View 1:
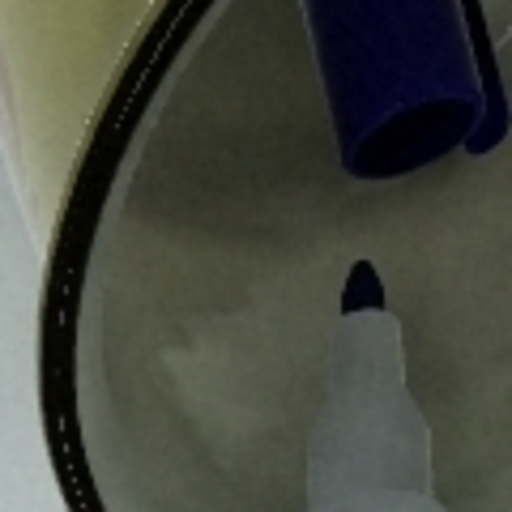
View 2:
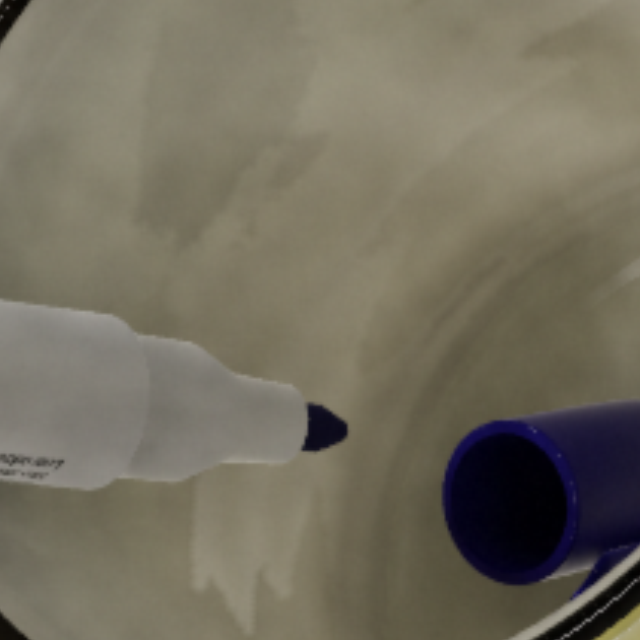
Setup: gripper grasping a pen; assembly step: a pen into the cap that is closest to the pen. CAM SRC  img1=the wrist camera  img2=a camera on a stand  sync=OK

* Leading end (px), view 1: x=361, y=261
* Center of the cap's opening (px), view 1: x=413, y=138
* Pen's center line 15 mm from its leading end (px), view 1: x=366, y=399
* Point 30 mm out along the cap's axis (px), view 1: x=484, y=416
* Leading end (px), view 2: x=344, y=431
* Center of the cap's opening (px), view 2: x=508, y=503
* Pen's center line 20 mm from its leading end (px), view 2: x=172, y=410
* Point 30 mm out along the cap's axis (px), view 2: x=311, y=548
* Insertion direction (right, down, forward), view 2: [0.57, -0.09, 0.81]
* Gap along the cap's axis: 13.3 mm
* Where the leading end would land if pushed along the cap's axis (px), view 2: x=430, y=415
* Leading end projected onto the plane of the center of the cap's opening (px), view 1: x=329, y=133

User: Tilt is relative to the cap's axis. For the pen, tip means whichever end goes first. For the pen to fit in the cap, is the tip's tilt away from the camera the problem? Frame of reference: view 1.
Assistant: Yes

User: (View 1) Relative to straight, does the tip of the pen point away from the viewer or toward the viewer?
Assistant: away

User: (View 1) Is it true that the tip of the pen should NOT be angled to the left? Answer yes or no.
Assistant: no

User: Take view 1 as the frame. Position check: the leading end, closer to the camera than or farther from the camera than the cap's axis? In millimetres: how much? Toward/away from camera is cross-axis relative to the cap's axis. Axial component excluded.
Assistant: 8.6 mm closer

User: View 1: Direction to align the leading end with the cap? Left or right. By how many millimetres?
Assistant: 8.0 mm right

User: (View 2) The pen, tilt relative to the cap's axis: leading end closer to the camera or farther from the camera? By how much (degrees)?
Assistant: 9.5° closer

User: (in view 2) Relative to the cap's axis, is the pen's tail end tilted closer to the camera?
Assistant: No
